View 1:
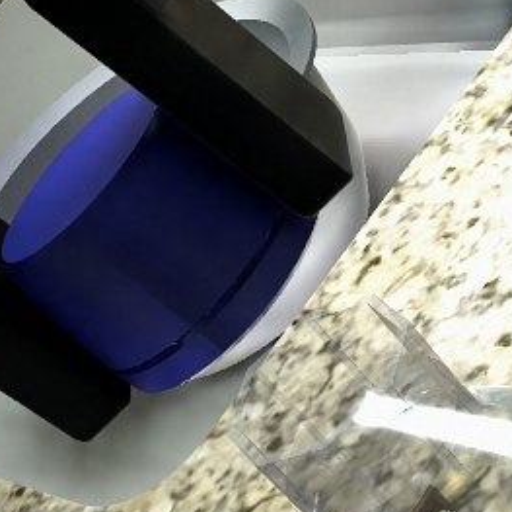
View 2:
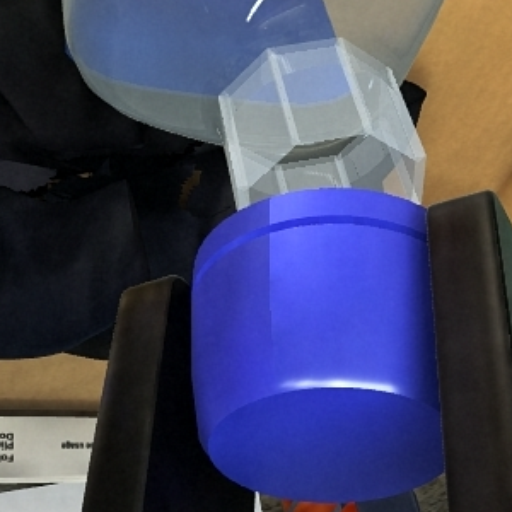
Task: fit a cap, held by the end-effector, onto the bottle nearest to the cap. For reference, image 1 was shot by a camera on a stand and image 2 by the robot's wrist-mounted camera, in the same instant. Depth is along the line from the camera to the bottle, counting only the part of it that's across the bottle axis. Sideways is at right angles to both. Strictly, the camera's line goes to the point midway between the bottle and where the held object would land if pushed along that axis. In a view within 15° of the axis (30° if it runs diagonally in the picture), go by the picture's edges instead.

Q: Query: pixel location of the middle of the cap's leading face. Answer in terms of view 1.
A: x=231, y=282
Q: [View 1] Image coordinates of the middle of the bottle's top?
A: x=316, y=376
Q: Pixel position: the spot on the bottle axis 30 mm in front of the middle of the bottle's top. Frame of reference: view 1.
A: x=155, y=203
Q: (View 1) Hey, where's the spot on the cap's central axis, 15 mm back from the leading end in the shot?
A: x=128, y=204
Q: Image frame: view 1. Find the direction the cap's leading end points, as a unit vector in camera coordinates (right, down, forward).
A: [0.63, 0.59, 0.51]
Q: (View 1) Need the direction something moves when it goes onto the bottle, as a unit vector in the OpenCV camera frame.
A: [0.45, 0.67, 0.59]
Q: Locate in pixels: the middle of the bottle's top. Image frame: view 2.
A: x=332, y=197
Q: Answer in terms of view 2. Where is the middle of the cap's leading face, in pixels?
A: x=331, y=271
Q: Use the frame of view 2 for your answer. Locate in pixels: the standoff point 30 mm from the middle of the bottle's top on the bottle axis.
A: x=394, y=405
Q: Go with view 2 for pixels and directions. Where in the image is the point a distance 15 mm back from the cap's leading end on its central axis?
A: x=333, y=390
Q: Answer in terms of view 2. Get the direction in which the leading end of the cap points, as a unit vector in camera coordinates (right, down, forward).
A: [0.00, -0.72, 0.69]
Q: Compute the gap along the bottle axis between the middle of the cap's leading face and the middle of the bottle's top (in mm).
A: 14.2
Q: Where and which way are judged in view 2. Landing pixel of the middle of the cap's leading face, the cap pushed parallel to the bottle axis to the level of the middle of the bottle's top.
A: x=306, y=181
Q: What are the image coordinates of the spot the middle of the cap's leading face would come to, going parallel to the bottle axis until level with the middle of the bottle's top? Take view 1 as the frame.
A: x=301, y=358
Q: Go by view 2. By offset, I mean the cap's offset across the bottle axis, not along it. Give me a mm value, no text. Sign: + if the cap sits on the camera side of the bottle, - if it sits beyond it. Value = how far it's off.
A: 4.4
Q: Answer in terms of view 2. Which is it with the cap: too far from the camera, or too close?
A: Too close to the camera, 4.4 mm.
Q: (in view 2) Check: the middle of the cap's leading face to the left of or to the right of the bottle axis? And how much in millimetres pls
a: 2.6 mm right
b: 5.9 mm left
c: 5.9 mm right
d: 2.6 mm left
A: d
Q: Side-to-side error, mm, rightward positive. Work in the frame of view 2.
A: -2.6 mm
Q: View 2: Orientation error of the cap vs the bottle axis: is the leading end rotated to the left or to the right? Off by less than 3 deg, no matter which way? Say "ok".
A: Right
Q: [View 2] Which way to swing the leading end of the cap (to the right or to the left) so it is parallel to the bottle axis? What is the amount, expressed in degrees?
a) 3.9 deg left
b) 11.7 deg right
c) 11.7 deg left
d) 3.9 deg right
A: c
